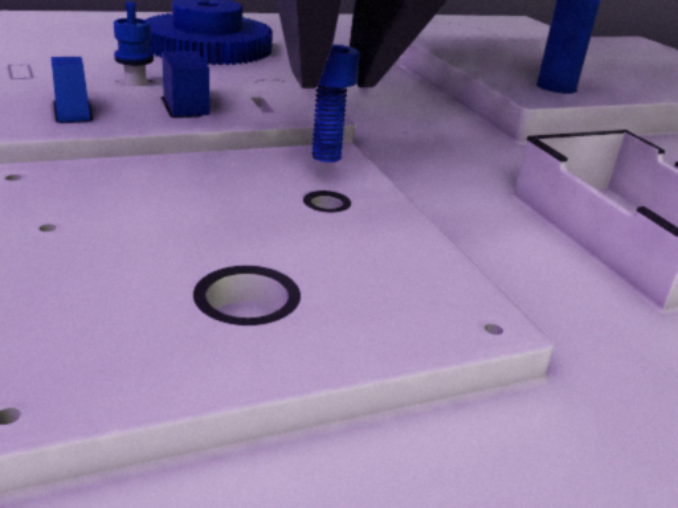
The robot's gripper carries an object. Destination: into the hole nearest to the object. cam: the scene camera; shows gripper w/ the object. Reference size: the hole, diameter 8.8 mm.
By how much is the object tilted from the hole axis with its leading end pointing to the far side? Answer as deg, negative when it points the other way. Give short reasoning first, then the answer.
If it were straight, the object would be seen about 67° from end-on
It's seen about 70° from end-on
Its top leans 70 - 67 = 3° to the far side, so its leading end points to the near side
=> -3

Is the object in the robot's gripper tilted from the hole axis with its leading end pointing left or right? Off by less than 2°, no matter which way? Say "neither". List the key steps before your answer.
Leading end at (326, 156)
20 mm back along its center line: (332, 82)
If it were straight, that would be at (332, 83)
The difference has a component of 0.6 px left
At about 3.94 px/mm, that's 0.6 / 3.94 = 0.2 mm
Its top leans asin(0.2 / 20) = 1° that way, so its leading end points right
=> neither

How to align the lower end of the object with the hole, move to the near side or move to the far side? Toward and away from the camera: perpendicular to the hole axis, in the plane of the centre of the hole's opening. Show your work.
Leading end at (326, 156), hole at (327, 201)
Gap along the axis ≈ 10.1 mm
Pushed straight in, it lands at (323, 191)
Its miss has a component of 9.7 px to the far side
Scale that way ≈ 1.61 px/mm
Offset = 9.7 / 1.61 = 6.0 mm
=> Near side

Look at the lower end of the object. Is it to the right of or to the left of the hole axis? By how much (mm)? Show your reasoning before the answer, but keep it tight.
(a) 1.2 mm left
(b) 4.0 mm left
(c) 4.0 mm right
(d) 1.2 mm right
Leading end at (326, 156), hole at (327, 201)
Gap along the axis ≈ 10.1 mm
Pushed straight in, it lands at (323, 191)
Its miss has a component of 4.5 px left
Scale that way ≈ 3.68 px/mm
Offset = 4.5 / 3.68 = 1.2 mm
=> a

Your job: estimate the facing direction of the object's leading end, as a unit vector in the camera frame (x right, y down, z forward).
[-0.08, 0.88, 0.47]

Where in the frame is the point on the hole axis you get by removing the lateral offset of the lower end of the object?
(330, 166)

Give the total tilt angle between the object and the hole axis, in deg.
2°
